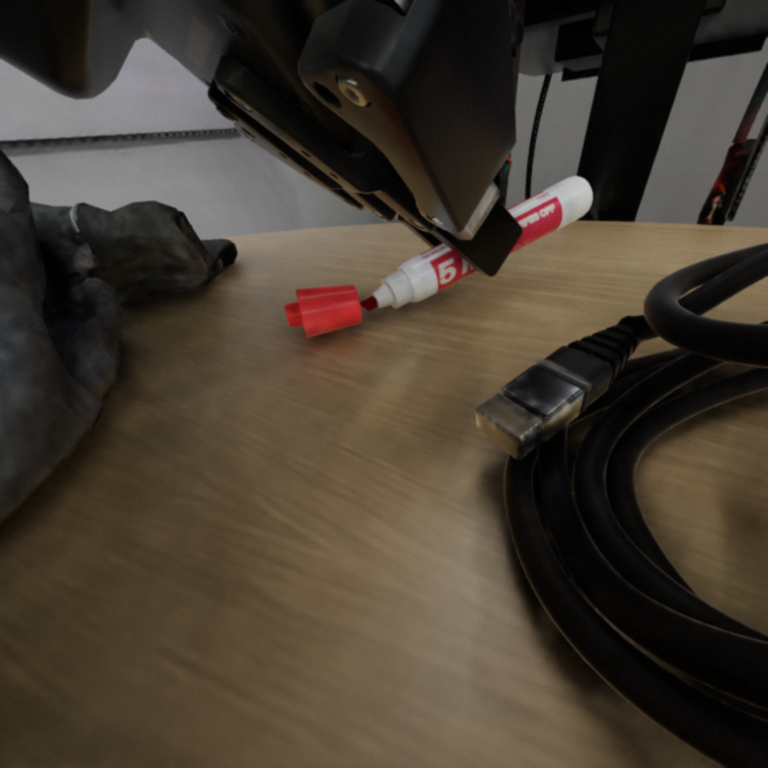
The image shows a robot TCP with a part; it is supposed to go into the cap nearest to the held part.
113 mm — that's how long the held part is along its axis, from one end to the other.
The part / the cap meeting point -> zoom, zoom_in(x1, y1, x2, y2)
zoom_in(320, 250, 420, 350)
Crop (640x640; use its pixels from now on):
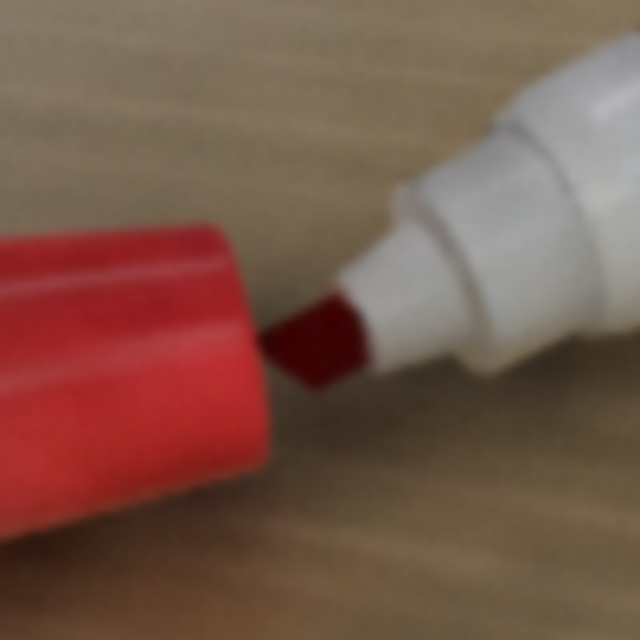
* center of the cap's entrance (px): (237, 346)
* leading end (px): (262, 364)
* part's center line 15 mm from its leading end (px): (467, 257)
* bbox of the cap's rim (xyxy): [209, 235, 266, 455]
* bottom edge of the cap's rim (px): (259, 456)
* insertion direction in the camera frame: [-0.95, 0.23, -0.19]
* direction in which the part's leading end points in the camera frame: [-0.85, 0.49, -0.17]
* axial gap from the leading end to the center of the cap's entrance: 1 mm
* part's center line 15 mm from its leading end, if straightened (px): (491, 320)
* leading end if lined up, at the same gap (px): (249, 344)
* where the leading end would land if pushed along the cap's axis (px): (249, 367)
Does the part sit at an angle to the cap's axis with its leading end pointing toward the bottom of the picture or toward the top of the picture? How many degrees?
16 degrees down
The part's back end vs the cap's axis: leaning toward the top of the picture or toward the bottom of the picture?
up
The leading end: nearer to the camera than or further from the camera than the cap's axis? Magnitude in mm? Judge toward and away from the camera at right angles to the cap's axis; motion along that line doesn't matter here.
Hard to tell from this view: probably between 11 mm nearer and 0 mm. I'd look again from closer, or from another side.
